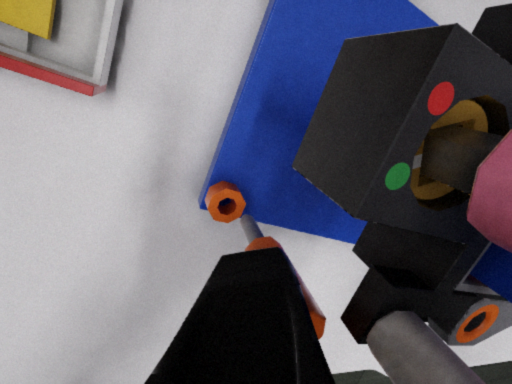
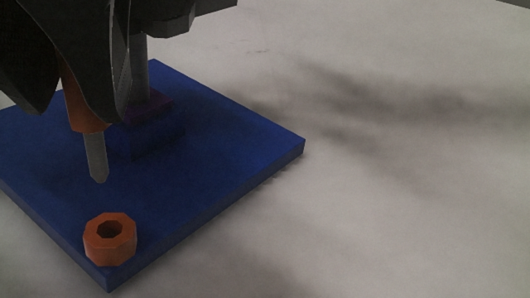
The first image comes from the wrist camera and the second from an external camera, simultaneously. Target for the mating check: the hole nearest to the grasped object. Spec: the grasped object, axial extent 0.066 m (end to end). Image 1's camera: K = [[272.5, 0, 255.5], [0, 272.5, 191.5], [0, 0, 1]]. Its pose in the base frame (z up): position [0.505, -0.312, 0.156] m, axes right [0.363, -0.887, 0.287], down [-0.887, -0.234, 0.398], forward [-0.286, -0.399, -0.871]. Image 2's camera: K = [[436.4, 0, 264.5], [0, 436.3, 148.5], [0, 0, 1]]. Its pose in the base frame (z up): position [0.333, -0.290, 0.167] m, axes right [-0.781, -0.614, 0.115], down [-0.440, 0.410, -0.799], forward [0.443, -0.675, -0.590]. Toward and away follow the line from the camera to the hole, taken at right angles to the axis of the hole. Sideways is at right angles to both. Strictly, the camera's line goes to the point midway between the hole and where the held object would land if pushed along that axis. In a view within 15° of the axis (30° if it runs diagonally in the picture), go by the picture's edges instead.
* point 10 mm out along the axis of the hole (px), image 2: (107, 212)
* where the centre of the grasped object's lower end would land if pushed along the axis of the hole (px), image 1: (235, 198)
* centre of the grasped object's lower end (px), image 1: (245, 217)
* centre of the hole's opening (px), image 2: (109, 229)
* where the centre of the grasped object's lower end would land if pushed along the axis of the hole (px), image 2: (106, 218)
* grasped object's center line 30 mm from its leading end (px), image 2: (90, 118)
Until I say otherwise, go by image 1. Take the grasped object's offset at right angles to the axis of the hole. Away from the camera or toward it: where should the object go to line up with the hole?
Away from it
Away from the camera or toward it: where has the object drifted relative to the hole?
Toward it
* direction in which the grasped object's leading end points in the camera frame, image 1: [-0.27, -0.39, 0.88]
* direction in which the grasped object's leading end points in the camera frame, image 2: [-0.10, 0.79, 0.60]
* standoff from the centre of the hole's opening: 0.022 m
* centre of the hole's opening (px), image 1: (227, 206)
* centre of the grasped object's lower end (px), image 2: (101, 180)
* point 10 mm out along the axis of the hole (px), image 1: (230, 215)
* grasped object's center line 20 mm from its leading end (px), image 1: (256, 240)
